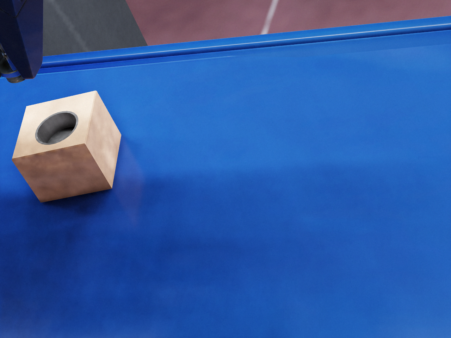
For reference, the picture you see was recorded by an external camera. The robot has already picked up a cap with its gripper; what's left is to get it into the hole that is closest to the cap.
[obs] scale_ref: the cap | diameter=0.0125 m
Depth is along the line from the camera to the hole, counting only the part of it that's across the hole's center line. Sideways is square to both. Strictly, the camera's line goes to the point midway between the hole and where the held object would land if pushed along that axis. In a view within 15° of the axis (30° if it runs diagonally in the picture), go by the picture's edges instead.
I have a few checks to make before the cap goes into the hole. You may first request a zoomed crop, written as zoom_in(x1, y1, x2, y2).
zoom_in(0, 50, 150, 200)
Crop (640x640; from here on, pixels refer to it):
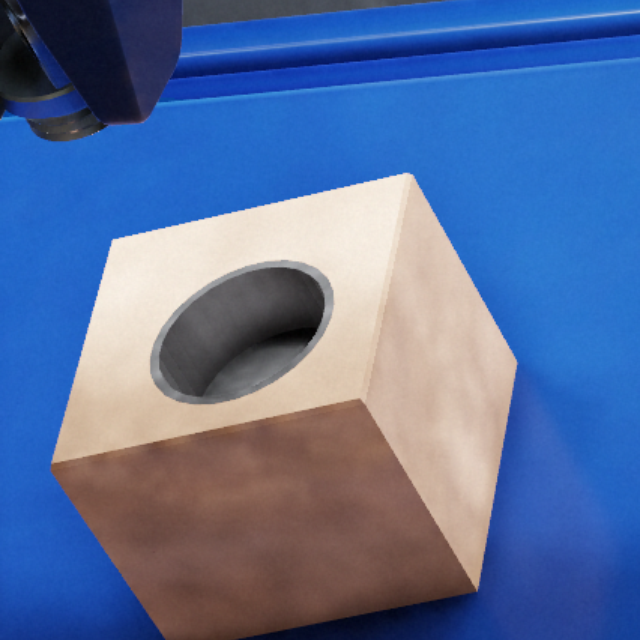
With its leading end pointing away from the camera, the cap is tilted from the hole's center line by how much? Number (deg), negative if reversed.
2
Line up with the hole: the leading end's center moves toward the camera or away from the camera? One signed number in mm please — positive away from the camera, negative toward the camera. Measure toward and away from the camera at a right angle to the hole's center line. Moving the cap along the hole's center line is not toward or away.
1.4
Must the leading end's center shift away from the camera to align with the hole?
yes
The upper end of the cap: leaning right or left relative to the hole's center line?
right
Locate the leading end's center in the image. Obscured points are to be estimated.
[84, 104]
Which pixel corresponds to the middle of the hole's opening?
[241, 331]
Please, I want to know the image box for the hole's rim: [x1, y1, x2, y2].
[158, 267, 325, 396]
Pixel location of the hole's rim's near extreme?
[270, 377]
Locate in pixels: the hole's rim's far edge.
[213, 286]
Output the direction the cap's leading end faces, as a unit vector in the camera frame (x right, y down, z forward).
[0.26, 0.68, 0.69]
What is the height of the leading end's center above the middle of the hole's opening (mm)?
30.6 mm
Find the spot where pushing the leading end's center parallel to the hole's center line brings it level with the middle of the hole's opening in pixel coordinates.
[234, 346]
